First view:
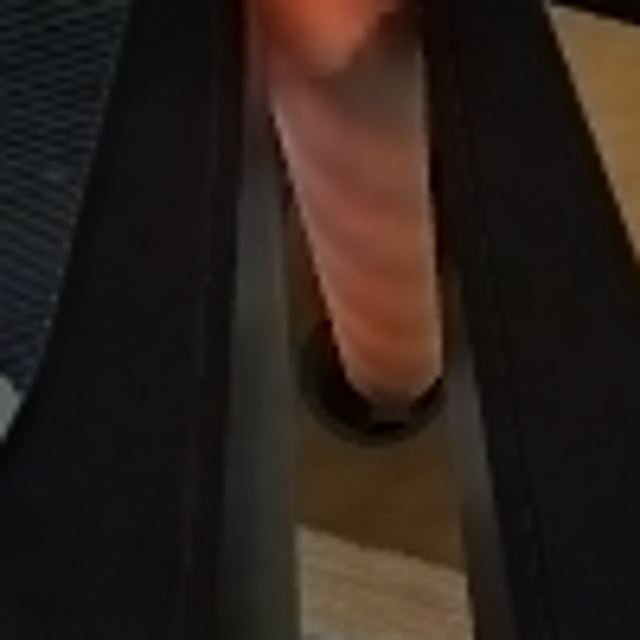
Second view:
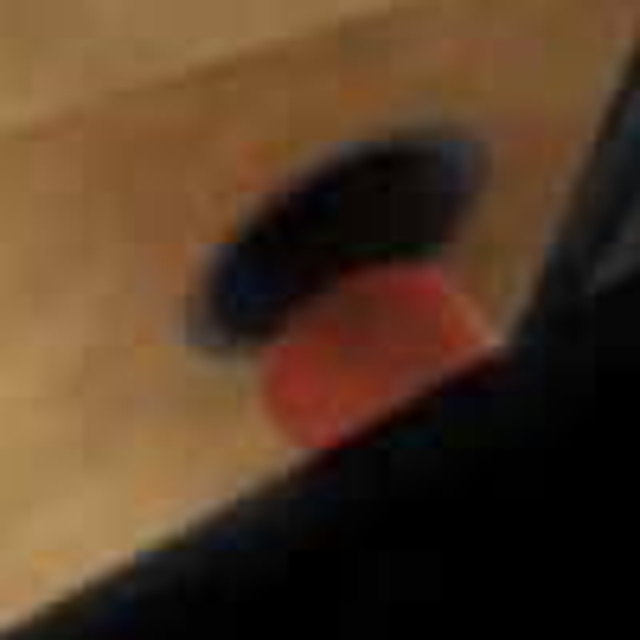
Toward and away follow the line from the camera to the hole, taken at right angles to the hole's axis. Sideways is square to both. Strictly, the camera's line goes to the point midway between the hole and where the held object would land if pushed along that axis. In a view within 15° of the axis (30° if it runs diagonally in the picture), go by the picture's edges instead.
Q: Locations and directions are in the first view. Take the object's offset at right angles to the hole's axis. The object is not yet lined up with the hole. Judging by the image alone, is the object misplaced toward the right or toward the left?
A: Toward the right

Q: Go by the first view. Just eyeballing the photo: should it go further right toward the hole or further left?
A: It should go further left.

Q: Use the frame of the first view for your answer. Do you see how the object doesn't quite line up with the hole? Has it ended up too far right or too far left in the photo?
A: It's ended up too far right.

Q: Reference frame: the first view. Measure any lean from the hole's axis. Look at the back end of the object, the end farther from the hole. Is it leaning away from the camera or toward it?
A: Toward it

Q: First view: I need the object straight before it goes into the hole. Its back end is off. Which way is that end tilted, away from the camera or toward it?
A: Toward the camera.
